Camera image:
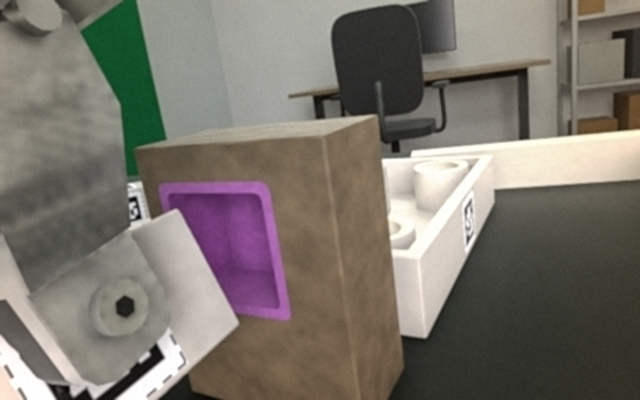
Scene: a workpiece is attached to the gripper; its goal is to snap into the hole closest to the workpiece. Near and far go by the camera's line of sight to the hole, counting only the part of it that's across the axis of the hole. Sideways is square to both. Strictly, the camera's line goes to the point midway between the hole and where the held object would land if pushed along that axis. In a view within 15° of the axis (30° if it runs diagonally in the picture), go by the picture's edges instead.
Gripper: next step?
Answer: Roll the workpiece 19.9° clockwise, as seen from its back end. Then slide it straight in.
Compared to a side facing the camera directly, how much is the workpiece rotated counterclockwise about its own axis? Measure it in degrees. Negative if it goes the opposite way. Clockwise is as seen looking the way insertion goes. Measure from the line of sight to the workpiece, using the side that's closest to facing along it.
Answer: -8.0
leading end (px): [171, 281]
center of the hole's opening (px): [222, 250]
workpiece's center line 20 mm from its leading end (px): [101, 326]
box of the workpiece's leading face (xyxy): [108, 206, 241, 343]
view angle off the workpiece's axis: 53.7°
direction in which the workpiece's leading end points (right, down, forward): [0.45, -0.32, 0.83]
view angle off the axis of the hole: 46.7°
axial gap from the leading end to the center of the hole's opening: 19.2 mm
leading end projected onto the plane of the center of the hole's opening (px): [222, 250]
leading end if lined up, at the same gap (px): [171, 280]
